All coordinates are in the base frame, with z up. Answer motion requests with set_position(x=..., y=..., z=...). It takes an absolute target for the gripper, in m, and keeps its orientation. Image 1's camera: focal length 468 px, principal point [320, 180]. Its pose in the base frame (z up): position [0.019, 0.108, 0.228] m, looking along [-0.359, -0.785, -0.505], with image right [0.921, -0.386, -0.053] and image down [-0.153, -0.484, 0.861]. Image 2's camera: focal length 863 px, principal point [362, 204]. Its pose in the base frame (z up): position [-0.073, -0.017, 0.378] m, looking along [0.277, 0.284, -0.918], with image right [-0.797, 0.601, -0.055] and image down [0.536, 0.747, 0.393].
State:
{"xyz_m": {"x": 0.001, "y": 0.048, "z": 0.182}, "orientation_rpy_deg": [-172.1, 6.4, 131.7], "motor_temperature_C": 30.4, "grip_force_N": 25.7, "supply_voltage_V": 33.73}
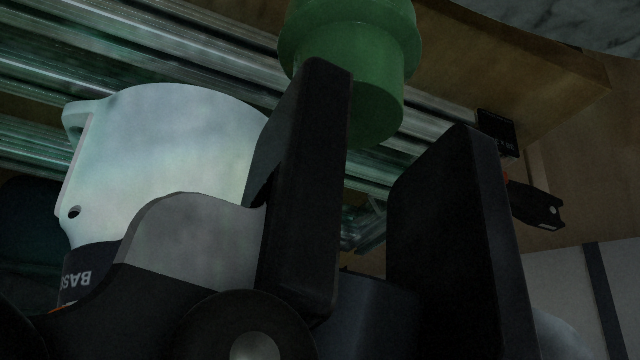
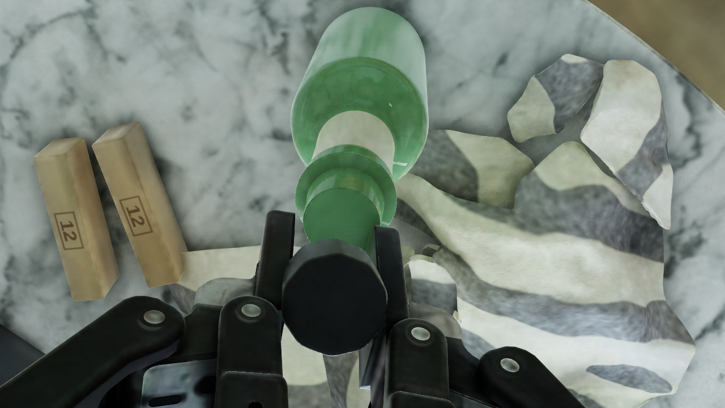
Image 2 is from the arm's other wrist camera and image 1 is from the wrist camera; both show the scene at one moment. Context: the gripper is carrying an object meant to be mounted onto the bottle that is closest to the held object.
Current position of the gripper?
{"x": 0.001, "y": 0.048, "z": 0.182}
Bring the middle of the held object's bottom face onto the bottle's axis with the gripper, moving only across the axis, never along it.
set_position(x=0.000, y=0.047, z=0.182)
